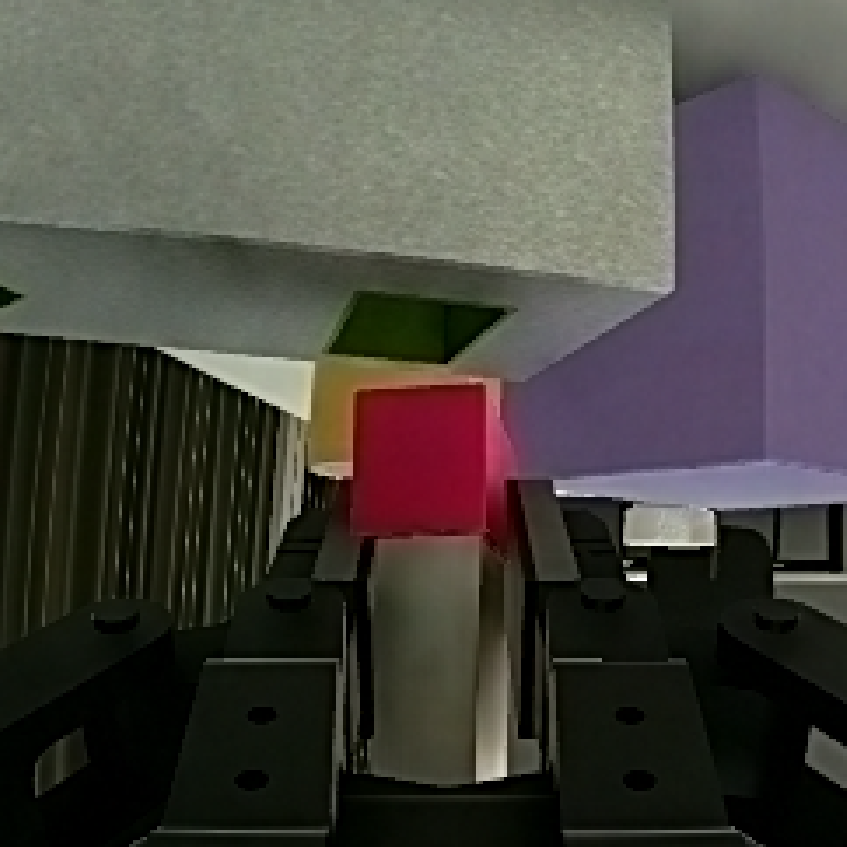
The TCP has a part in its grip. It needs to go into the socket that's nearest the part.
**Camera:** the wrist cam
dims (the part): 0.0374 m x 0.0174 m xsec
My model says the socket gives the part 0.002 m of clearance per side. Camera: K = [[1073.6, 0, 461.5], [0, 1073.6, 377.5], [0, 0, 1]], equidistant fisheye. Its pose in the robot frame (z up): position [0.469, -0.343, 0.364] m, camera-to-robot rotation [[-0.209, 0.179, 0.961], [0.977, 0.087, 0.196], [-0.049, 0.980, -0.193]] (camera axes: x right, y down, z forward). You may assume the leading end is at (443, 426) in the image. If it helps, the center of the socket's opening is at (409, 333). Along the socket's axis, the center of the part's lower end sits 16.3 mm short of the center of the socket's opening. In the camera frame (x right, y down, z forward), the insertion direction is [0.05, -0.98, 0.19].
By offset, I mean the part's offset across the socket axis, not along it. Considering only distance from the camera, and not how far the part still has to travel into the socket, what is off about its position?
It is too close to the camera
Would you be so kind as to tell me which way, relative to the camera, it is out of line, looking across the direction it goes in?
Toward the camera
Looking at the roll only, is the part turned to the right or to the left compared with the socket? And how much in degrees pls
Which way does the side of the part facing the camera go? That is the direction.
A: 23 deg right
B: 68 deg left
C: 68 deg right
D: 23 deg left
D
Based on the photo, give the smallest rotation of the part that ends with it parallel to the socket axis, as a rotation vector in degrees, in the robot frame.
[1, 9, 0]
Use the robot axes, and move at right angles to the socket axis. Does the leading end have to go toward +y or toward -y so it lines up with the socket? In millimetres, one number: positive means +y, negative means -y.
-4
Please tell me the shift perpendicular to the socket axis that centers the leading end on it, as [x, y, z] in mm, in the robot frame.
[12.1, -4.1, 0.0]
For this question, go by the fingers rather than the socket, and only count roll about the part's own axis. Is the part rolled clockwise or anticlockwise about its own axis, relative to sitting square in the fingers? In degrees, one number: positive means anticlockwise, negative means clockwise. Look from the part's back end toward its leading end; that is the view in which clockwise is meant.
+10
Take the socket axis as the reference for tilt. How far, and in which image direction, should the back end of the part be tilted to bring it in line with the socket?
3° to the left
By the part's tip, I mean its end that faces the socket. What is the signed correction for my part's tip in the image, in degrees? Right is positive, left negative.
3°
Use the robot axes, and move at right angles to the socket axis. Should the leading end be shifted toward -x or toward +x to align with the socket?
+x
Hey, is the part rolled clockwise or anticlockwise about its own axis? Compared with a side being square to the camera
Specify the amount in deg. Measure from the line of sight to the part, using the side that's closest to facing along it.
10 deg anticlockwise
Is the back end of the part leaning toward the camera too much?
Yes
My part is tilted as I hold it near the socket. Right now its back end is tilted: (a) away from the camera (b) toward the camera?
b
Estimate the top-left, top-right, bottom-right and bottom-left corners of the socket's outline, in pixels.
(361, 293), (509, 309), (445, 364), (327, 352)
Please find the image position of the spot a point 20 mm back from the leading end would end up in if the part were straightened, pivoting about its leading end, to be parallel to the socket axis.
(436, 564)
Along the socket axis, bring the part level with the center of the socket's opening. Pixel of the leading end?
(449, 318)
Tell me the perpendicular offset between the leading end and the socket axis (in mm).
13
